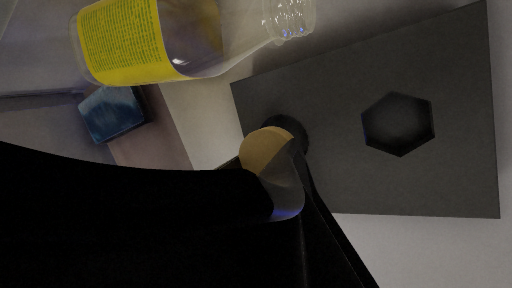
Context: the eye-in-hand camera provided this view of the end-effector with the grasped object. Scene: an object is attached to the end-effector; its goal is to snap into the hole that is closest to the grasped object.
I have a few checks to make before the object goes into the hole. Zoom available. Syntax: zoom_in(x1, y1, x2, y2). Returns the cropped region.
zoom_in(230, 80, 330, 180)
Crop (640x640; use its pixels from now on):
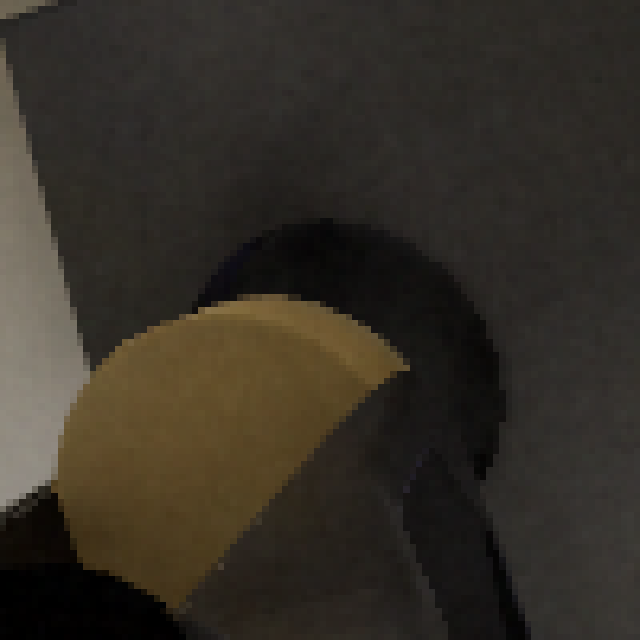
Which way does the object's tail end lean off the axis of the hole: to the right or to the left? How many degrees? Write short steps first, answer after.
Leading end at [274, 471]
10 mm back along its center line: [239, 496]
If it were straight, that would be at [225, 507]
The difference has a component of 12.7 px to the right
At about 10.82 px/mm, that's 12.7 / 10.82 = 1.2 mm
Its tail end leans asin(1.2 / 10) = 7° that way, so its leading end points to the left
Answer: Right, 7°
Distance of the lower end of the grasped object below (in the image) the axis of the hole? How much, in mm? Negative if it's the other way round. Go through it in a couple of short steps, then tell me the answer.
Leading end at [274, 471], hole at [333, 391]
Gap along the axis ≈ 12.3 mm
Pushed straight in, it lands at [326, 432]
Its miss has a component of 41.6 px toward the bottom of the picture
Scale that way ≈ 9.76 px/mm
Offset = 41.6 / 9.76 = 4.3 mm
Answer: +4.3
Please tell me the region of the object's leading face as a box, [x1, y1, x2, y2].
[113, 296, 449, 638]
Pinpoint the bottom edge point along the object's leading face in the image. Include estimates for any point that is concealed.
[264, 637]
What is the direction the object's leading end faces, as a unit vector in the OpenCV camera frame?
[0.36, -0.18, 0.91]
